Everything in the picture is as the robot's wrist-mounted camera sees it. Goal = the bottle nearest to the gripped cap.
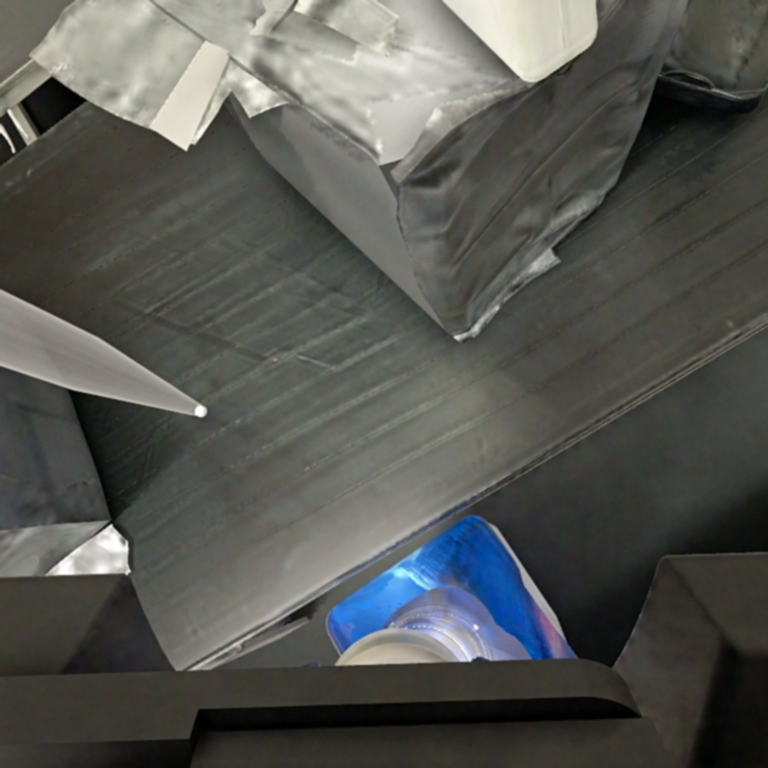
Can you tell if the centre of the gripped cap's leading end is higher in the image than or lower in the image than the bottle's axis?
lower
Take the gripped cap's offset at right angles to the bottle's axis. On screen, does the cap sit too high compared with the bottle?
No
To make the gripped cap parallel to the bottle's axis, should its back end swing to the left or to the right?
left
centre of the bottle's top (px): [419, 684]
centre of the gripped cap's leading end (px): [398, 710]
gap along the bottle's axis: 16.0 mm
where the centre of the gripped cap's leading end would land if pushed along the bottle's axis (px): [409, 694]
